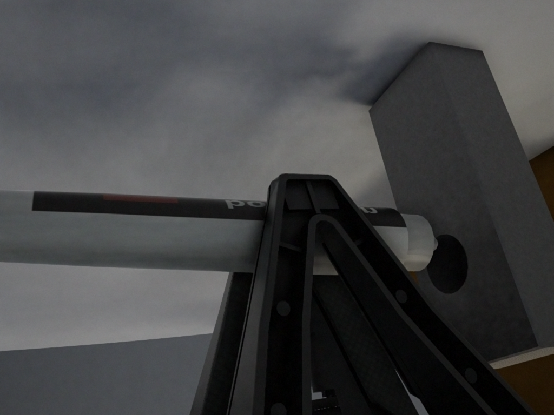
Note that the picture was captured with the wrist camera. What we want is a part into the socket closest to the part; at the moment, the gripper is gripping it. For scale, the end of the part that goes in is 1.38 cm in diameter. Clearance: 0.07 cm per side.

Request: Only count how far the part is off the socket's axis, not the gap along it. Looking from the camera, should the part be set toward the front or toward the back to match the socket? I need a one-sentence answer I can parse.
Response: It should be set toward the back.
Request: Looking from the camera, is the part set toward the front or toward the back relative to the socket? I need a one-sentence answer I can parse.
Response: It is set toward the front.
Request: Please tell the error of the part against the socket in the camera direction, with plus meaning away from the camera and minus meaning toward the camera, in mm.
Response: -1.6 mm
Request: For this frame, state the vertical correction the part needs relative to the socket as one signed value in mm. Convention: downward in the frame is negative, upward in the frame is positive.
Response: -5.1 mm
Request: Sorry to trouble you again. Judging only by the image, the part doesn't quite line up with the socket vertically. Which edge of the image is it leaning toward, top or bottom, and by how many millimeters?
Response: Top, 5.1 mm
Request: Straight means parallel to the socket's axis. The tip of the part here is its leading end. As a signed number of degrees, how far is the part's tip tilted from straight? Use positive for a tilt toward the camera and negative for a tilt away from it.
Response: +2°
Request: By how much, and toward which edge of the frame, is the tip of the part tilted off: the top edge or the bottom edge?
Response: 3° toward the bottom edge
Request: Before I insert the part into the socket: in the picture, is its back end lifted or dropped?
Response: Lifted
